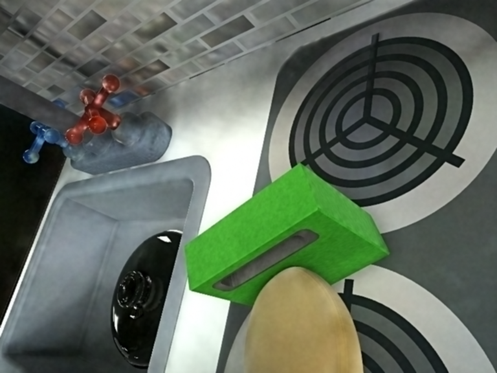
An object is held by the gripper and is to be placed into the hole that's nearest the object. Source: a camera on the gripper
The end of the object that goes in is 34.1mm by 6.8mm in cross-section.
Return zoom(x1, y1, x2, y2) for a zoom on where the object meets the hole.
zoom(180, 183, 370, 373)
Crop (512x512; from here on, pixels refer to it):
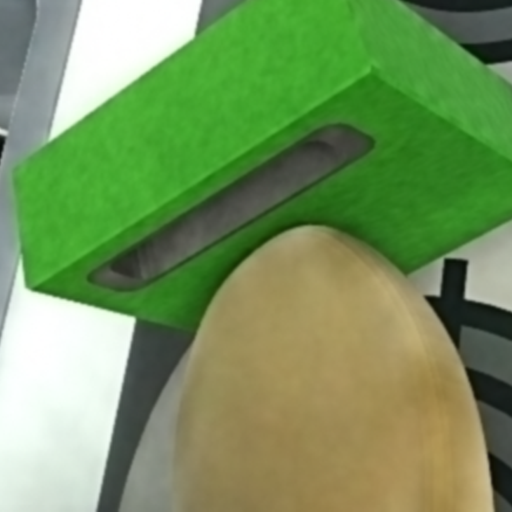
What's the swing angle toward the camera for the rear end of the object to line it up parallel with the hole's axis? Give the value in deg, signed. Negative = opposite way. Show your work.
If it were straight, the object would be seen about 65° from end-on
It's seen about 56° from end-on
Its rear end leans 65 - 56 = 9° toward the camera, so its leading end points away from the camera
So: -9
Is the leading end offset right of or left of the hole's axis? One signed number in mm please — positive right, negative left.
3.9
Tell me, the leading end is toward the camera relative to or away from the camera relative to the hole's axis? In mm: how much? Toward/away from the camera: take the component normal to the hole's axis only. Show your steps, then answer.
Leading end at x=264, y=252, hole at x=224, y=214
Gap along the axis ≈ 1.4 mm
Pushed straight in, it lands at x=262, y=243
Its miss has a component of 37.5 px away from the camera
Scale that way ≈ 3.36 px/mm
Offset = 37.5 / 3.36 = 11.2 mm
So: away, 11.2 mm
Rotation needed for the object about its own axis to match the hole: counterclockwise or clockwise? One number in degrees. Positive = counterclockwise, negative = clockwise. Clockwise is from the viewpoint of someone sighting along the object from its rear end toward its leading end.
-7
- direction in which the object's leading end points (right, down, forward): [-0.15, -0.66, 0.74]
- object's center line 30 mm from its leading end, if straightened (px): x=328, y=479
